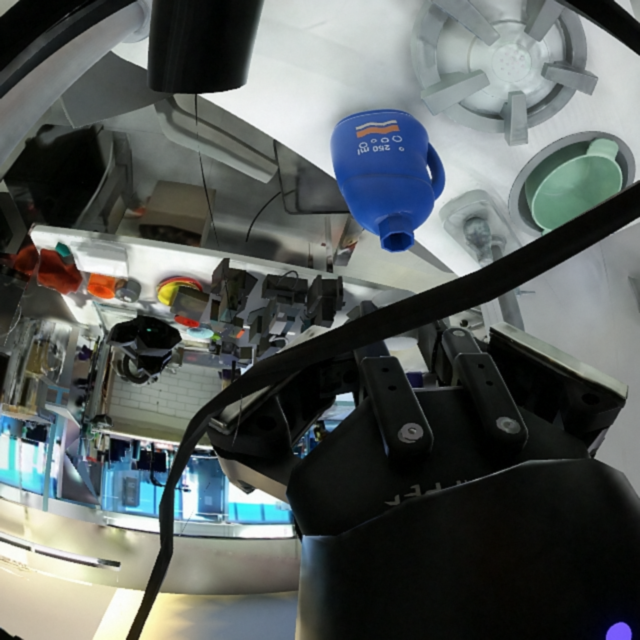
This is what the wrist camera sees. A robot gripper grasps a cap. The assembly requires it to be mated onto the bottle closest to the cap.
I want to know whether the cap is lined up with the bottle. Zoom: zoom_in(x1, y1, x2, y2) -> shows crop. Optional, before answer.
zoom_in(320, 210, 490, 380)
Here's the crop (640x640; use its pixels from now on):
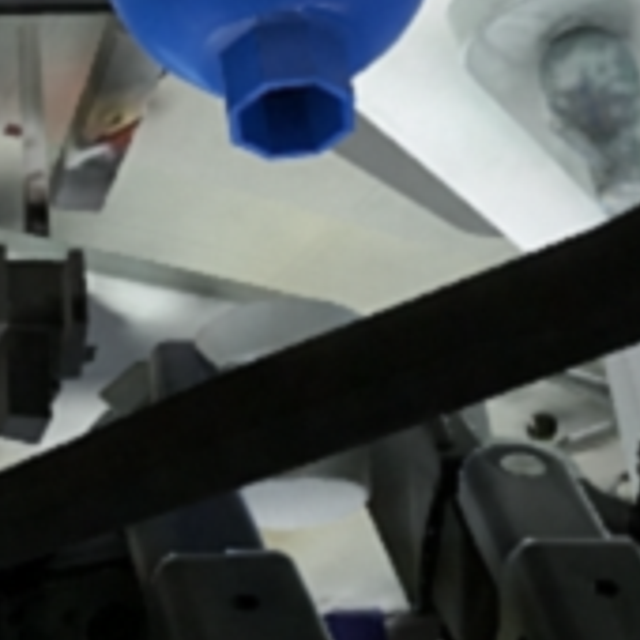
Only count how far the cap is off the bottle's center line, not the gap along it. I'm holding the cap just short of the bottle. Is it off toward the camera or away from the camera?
It's off away from the camera.
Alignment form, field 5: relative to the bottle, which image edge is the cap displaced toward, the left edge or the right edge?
Left edge
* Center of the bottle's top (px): (292, 120)
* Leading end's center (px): (284, 341)
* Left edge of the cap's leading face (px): (191, 351)
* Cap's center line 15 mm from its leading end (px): (293, 444)
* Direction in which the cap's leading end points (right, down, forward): [0.02, -0.91, 0.42]
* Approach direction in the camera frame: [-0.02, -0.90, 0.43]
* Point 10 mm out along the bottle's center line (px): (302, 175)
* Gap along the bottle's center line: 34 mm
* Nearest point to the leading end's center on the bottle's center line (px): (327, 324)
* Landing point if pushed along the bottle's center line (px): (254, 138)
